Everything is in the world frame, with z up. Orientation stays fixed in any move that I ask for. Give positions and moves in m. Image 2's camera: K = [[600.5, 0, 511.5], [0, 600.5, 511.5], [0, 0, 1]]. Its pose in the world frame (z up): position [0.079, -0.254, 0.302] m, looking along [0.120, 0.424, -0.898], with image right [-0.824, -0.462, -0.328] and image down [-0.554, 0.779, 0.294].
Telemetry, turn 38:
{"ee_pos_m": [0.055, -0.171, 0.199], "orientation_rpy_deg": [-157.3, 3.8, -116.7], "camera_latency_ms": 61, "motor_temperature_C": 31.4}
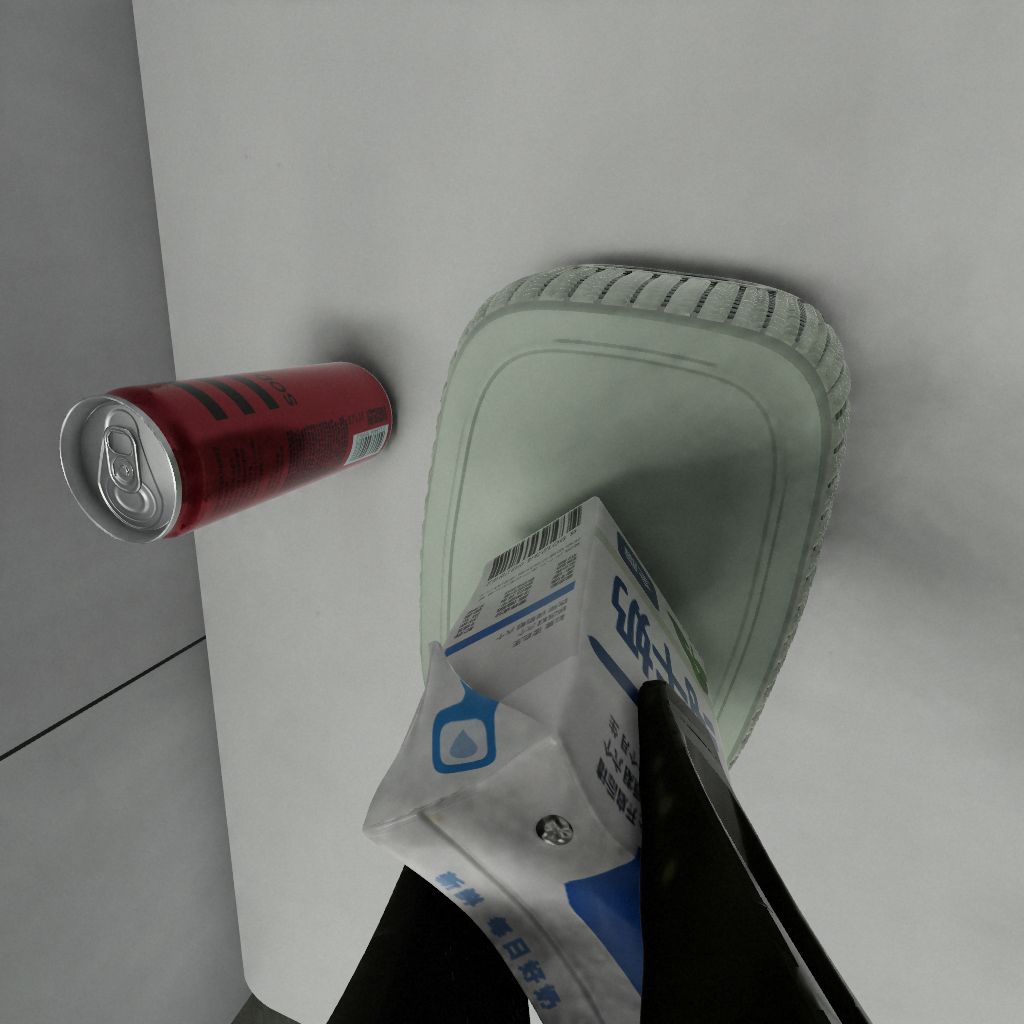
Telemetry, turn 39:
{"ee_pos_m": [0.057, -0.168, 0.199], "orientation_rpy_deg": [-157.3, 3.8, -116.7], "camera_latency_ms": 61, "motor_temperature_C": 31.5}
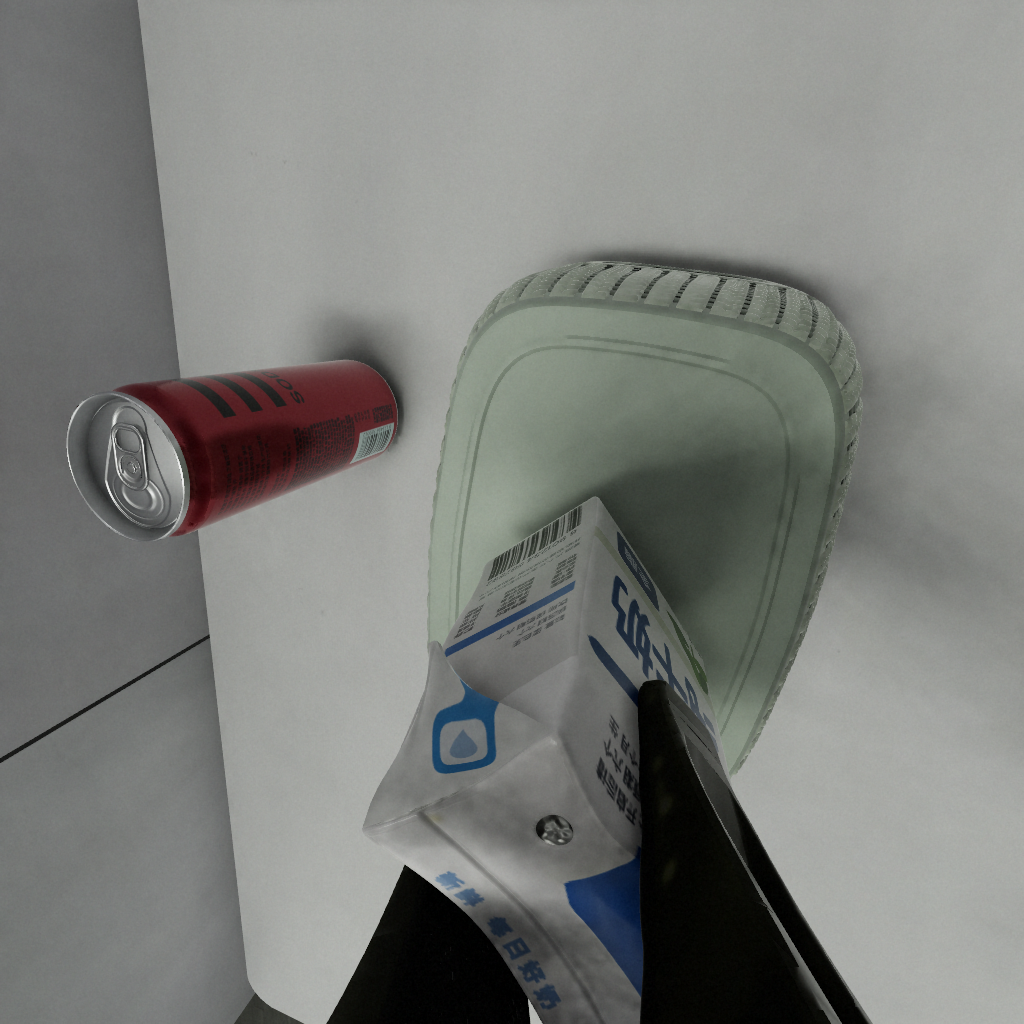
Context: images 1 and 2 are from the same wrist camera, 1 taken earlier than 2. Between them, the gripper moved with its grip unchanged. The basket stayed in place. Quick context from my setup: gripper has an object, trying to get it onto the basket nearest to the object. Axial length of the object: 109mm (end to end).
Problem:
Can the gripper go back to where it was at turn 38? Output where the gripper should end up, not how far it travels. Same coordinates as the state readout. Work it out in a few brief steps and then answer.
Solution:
Now at [0.057, -0.168, 0.199]
Move by [-0.002, -0.003, 0.000]
x: 0.057 - 0.002 = 0.055
y: -0.168 - 0.003 = -0.171
z: 0.199 + 0.000 = 0.199
Answer: [0.055, -0.171, 0.199]
